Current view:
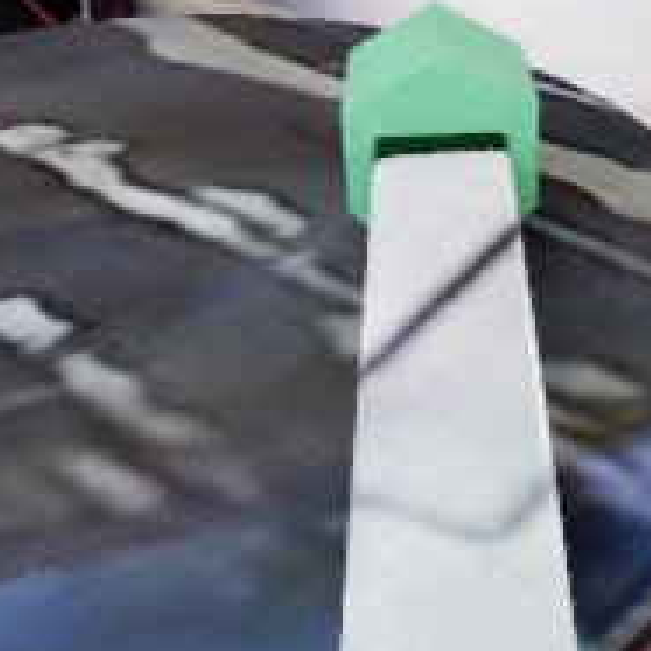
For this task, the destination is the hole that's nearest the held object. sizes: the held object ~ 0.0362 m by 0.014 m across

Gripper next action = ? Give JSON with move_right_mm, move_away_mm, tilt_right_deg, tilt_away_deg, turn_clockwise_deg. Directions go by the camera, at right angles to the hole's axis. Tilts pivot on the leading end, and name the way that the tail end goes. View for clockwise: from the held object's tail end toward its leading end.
{"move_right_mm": 0.0, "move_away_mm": -2.7, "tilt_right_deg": 1, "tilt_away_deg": -2, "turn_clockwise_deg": 2}

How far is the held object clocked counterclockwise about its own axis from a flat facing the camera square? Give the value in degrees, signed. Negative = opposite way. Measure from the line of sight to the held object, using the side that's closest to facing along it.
2

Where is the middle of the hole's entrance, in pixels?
[442, 159]

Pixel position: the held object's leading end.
[442, 172]

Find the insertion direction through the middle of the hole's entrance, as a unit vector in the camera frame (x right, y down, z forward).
[0.00, -0.64, 0.77]

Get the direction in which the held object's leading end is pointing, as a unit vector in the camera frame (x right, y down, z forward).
[0.01, -0.66, 0.75]

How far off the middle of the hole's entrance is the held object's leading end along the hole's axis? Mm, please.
2.8 mm

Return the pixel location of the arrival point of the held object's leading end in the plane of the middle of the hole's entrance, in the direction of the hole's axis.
[442, 168]

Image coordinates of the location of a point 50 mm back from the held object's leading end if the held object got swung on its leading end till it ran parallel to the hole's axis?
[448, 263]

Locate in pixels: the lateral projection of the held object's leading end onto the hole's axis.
[442, 163]
